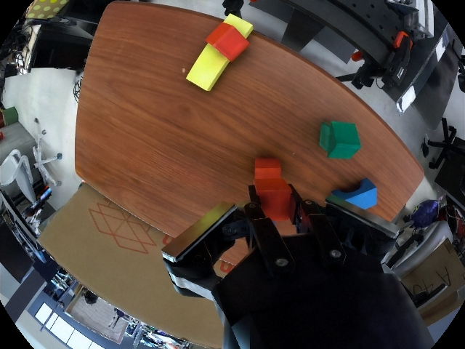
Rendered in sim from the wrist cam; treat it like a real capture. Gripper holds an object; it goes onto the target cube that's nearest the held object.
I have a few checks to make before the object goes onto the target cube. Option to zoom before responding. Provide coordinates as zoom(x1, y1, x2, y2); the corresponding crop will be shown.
zoom(210, 130, 310, 230)
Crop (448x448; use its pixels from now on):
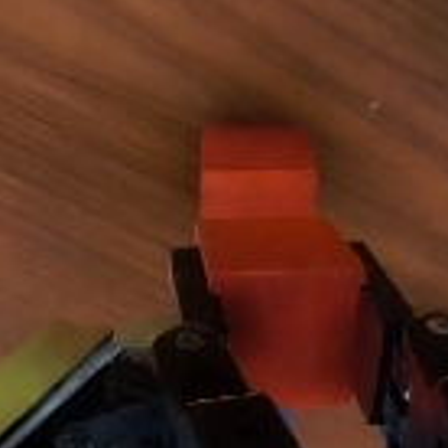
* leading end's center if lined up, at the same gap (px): (260, 282)
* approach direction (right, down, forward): [0.14, -0.43, 0.89]
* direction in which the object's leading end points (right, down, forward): [0.01, -0.29, 0.96]
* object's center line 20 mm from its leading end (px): (276, 318)
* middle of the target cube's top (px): (256, 224)
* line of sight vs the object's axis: 24.6 degrees
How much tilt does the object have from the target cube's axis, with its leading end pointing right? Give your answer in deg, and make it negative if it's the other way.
-8.5
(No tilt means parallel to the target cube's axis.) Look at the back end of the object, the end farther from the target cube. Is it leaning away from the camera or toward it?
Toward it
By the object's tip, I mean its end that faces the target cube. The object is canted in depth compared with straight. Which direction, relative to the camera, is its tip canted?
Away from the camera
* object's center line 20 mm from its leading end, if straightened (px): (262, 332)
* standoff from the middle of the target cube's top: 28.1 mm
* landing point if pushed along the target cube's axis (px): (255, 221)
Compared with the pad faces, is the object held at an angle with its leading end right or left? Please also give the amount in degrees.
right, 0.1 degrees
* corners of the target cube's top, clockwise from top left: (199, 167), (318, 170), (308, 277), (197, 274)
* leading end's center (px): (259, 279)
